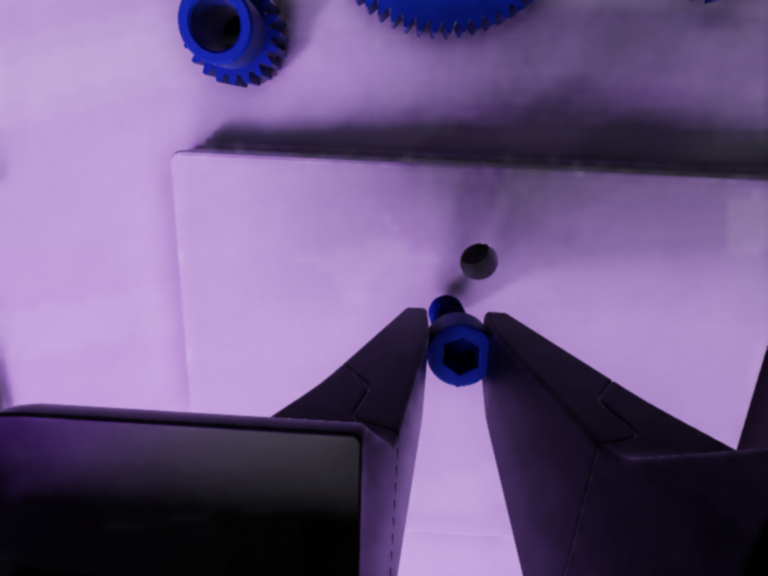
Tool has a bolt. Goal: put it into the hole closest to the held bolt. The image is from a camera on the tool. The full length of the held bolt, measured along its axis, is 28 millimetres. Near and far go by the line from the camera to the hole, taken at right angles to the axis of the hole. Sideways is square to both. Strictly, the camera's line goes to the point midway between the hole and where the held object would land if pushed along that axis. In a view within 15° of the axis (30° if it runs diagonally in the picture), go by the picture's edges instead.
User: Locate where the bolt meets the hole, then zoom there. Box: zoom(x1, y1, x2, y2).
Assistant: zoom(370, 200, 550, 380)
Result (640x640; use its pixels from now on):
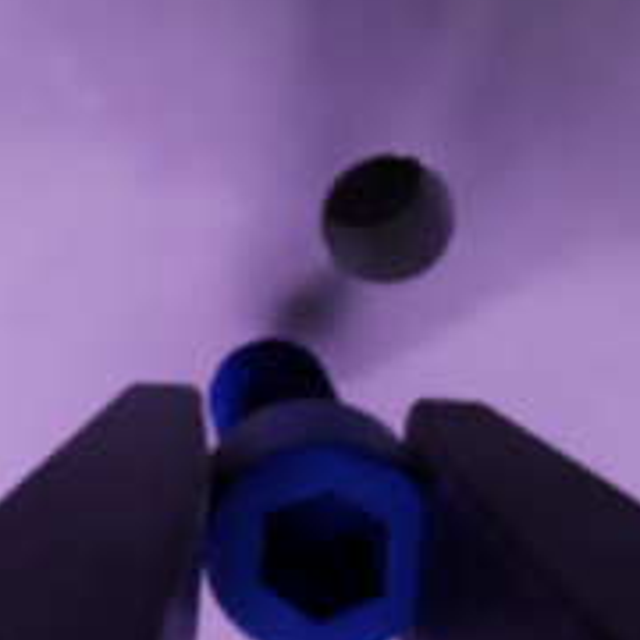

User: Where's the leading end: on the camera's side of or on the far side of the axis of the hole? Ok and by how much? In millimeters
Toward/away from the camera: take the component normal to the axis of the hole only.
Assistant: Far side, 7.3 mm

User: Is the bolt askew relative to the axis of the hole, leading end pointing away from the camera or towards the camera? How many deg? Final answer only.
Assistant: Away, 3.1°

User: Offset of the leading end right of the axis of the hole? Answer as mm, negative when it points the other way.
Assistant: -11.6

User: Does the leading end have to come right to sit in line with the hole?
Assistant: Yes
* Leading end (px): (268, 394)
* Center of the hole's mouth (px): (388, 219)
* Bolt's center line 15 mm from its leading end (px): (284, 470)
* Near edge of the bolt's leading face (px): (248, 339)
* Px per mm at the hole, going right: 14.8
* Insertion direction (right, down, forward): [0.03, -0.31, 0.95]
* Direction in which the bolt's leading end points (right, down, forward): [0.05, -0.26, 0.96]
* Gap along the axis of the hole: 5.2 mm
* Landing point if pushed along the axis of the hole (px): (263, 368)
